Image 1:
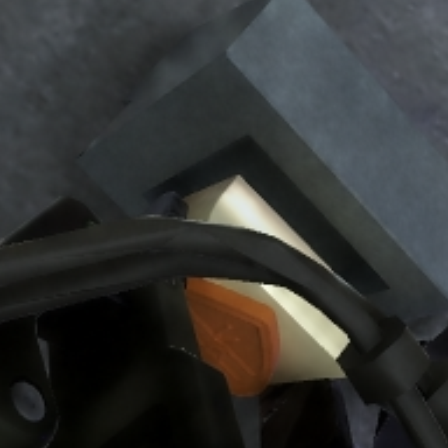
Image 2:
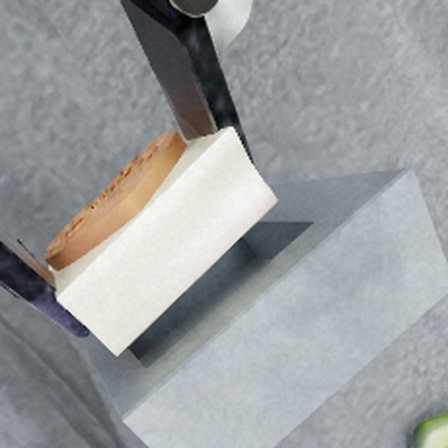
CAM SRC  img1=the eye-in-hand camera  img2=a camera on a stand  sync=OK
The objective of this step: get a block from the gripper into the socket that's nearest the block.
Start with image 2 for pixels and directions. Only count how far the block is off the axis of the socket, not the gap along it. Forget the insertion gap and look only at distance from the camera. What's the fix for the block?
Move it toward the camera.
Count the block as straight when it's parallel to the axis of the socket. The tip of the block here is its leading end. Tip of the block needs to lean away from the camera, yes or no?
No
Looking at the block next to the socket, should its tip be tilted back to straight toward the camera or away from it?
Its tip should be tilted back toward the camera.
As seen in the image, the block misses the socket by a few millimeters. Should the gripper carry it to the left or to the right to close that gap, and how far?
To the right, 3.0 mm
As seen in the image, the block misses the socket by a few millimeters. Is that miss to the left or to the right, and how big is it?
To the left, 3.0 mm
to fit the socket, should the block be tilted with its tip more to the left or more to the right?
left
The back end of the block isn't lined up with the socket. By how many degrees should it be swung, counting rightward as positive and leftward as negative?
+4°
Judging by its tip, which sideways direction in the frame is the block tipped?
Right
